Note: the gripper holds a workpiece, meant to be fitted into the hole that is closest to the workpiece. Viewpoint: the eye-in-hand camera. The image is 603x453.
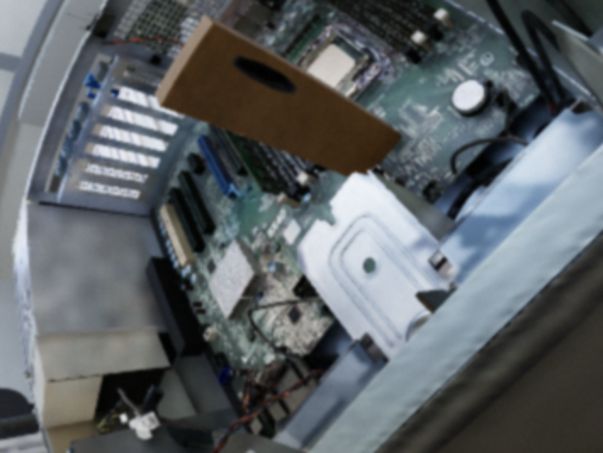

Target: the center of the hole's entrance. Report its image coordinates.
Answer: (266, 75)
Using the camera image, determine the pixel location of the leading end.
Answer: (438, 290)
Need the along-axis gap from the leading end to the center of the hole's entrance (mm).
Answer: 130.7 mm
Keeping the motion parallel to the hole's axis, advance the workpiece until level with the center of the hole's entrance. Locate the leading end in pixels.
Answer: (260, 82)
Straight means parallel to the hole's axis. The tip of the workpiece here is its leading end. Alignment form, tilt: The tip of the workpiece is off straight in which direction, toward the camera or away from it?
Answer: The tip is off straight by 7.2° toward the camera.
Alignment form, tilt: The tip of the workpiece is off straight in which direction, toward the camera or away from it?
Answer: The tip is off straight by 7.2° toward the camera.
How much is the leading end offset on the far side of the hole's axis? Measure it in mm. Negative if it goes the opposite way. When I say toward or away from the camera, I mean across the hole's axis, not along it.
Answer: 0.5
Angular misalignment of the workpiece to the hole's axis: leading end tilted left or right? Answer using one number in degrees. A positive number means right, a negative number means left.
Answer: -2.5
